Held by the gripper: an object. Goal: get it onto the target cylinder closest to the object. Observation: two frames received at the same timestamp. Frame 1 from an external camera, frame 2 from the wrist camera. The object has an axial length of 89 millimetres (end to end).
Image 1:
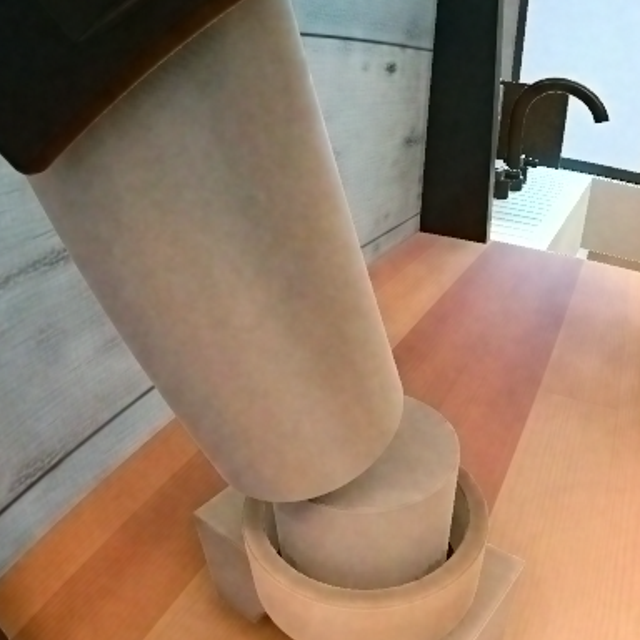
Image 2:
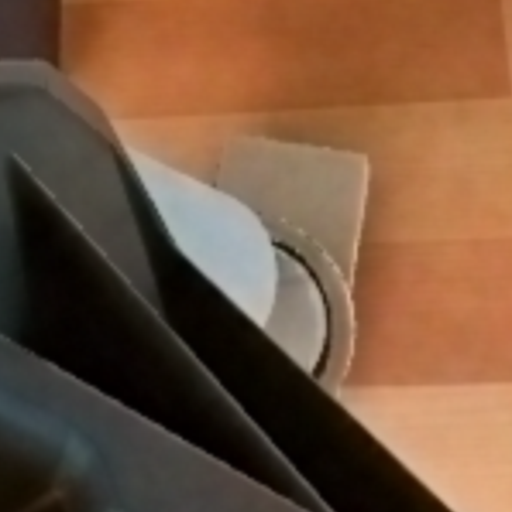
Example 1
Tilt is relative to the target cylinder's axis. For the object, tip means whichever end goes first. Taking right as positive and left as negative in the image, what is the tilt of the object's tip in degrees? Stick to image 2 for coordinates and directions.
19°
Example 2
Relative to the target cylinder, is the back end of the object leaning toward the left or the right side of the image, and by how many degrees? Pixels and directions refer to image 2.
Toward the left side, 19 degrees
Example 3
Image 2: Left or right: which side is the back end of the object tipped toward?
Left
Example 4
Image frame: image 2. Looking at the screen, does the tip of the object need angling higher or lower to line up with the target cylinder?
Higher
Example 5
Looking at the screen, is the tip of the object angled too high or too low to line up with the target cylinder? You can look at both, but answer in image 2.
Too low
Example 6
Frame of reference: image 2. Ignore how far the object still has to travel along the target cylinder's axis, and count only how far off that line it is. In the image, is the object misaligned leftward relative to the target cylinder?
Yes
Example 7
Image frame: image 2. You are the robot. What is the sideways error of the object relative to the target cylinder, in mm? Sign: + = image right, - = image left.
-4.7 mm
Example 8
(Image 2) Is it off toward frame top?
Yes
